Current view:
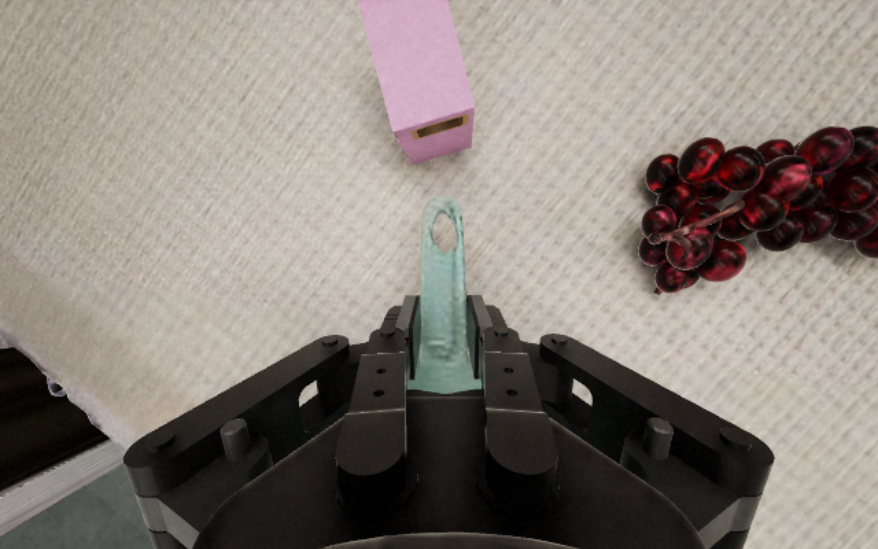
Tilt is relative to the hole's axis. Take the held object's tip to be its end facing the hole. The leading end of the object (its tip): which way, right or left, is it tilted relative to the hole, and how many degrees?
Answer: Right, 14°

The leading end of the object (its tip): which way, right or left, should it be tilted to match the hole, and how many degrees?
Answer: Left, 14°

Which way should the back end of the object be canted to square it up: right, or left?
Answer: It should be canted right.

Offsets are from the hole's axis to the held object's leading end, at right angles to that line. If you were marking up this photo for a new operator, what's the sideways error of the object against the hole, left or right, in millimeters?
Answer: Left, 7 mm

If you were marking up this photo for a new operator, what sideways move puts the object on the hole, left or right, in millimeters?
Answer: Right, 7 mm

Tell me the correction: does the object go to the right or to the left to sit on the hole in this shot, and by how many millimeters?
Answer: To the right, 7 millimeters
